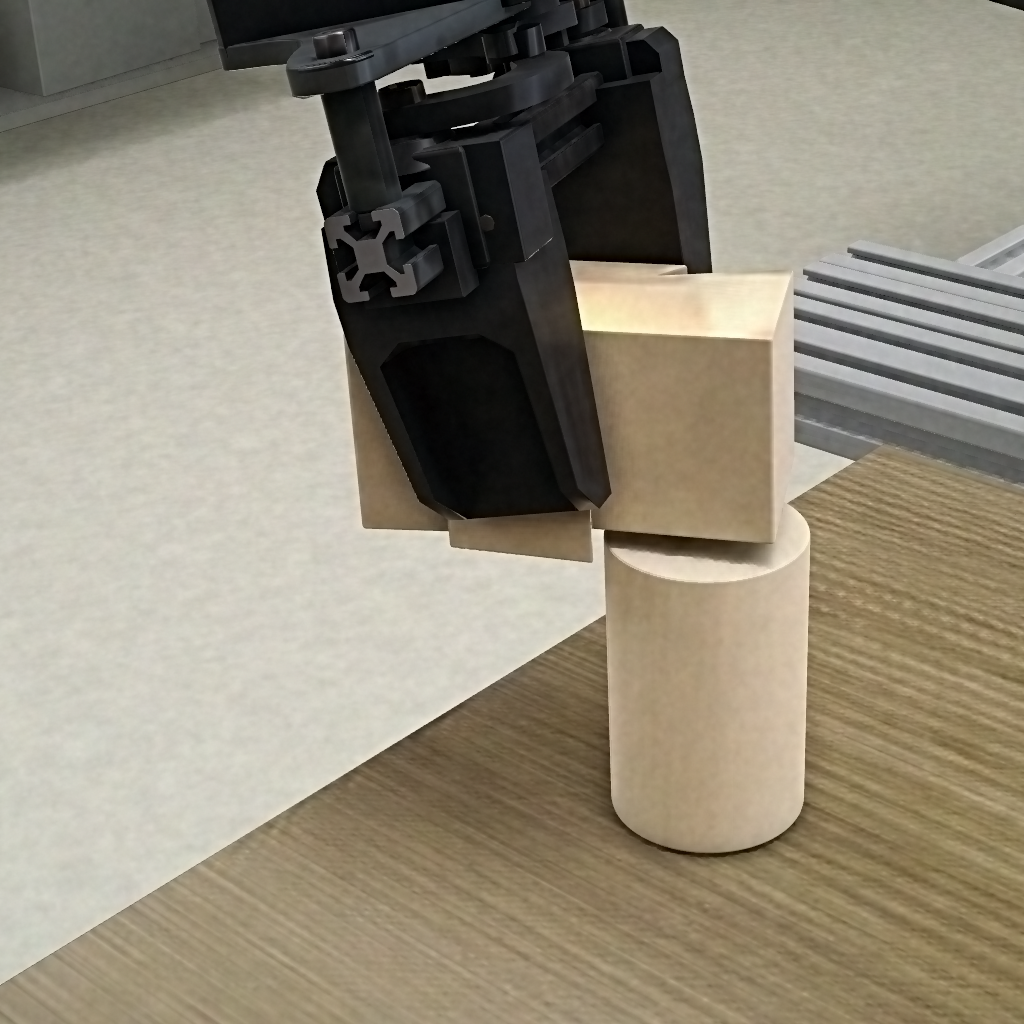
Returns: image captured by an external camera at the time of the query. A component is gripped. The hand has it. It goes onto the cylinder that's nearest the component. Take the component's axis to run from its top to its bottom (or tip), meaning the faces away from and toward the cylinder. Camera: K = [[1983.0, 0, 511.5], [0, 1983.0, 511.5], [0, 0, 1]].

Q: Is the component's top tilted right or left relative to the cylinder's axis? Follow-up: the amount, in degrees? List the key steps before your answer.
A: Bottom at (574, 497)
10 mm back along its center line: (570, 433)
If it were straight, that would be at (571, 435)
The difference has a component of 1.1 px left
At about 6.94 px/mm, that's 1.1 / 6.94 = 0.2 mm
Its top leans asin(0.2 / 10) = 1° that way, so its bottom points right
Answer: left, 1°

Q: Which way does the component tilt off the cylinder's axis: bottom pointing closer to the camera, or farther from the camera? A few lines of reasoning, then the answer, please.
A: Bottom at (574, 497)
10 mm back along its center line: (570, 433)
If it were straight, that would be at (571, 435)
The difference has a component of 2.1 px farther from the camera
At about 2.97 px/mm, that's 2.1 / 2.97 = 0.7 mm
Its top leans asin(0.7 / 10) = 4° that way, so its bottom points closer to the camera
Answer: closer

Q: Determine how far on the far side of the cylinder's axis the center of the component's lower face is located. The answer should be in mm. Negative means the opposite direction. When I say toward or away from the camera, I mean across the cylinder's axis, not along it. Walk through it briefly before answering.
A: Bottom at (574, 497), cylinder at (706, 530)
Gap along the axis ≈ 1.8 mm
Pushed straight on, it lands at (574, 508)
Its miss has a component of 24.9 px farther from the camera
Scale that way ≈ 3.22 px/mm
Offset = 24.9 / 3.22 = 7.7 mm
Answer: 7.7

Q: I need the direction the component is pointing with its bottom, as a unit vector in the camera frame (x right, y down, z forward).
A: [0.06, 0.92, 0.40]
